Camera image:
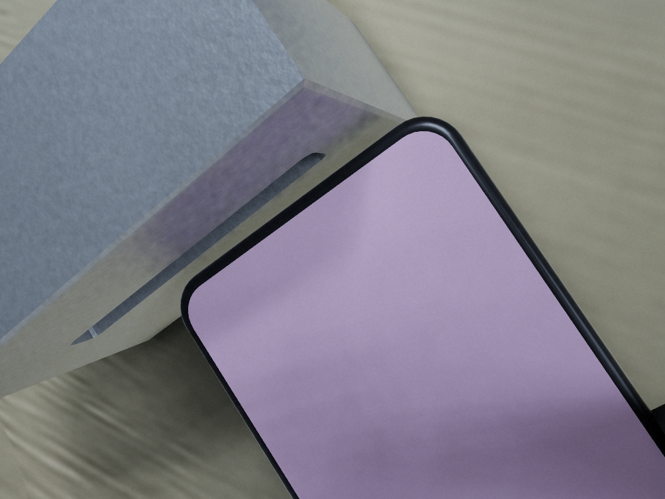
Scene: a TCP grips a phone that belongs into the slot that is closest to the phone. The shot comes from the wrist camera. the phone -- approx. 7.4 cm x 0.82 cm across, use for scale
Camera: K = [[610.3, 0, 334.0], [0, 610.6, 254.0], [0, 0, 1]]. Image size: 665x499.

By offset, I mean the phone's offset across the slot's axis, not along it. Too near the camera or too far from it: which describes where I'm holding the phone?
Too near the camera.
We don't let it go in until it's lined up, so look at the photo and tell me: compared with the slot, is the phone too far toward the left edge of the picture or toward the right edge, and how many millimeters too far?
Toward the right edge, 25.2 mm
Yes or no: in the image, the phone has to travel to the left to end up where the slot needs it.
Yes
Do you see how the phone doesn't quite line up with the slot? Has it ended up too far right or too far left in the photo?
It's ended up too far right.
